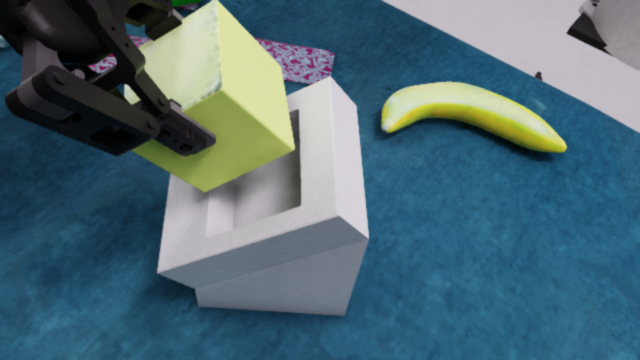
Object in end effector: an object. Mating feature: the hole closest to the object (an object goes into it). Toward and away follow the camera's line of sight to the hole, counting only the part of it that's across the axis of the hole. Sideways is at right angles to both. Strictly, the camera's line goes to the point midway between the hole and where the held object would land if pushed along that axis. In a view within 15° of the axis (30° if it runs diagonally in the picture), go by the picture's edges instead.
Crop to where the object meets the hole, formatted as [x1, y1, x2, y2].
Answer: [140, 0, 440, 300]
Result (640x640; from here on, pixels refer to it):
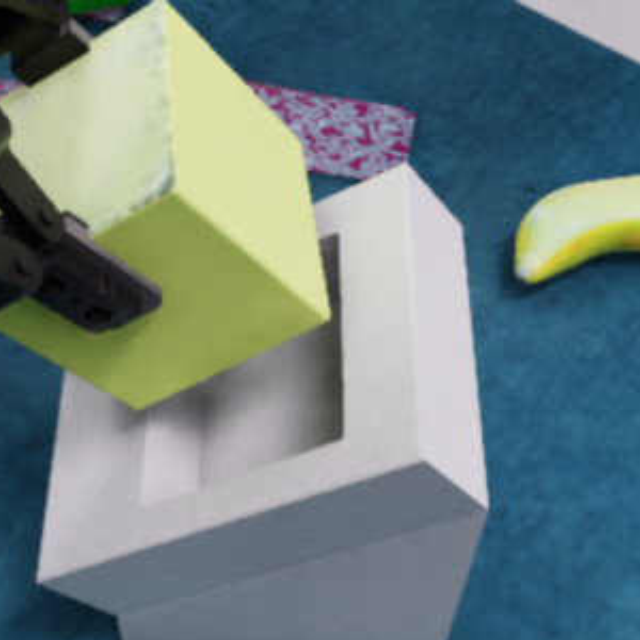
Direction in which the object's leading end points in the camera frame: [0.49, 0.40, 0.77]
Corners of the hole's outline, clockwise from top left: (156, 309), (340, 230), (344, 439), (139, 508)
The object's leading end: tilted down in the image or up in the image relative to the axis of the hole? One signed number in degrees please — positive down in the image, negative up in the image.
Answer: -1
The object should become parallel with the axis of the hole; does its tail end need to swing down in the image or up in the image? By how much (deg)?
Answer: Up, 1°
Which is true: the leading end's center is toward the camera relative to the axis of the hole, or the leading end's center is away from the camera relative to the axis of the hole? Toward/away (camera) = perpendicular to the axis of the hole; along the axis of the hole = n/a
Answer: Away
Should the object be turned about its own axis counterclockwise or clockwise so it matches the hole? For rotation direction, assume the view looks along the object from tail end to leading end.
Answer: Clockwise
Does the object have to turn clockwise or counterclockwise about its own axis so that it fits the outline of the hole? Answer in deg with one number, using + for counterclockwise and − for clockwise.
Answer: -6
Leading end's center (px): (222, 274)
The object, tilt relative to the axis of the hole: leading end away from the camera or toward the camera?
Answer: Away
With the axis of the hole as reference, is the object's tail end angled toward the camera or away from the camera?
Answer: Toward
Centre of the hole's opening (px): (240, 367)
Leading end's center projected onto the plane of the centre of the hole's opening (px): (239, 288)
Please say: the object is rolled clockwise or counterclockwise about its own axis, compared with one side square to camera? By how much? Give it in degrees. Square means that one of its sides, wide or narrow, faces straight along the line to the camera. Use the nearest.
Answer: Clockwise, 35°
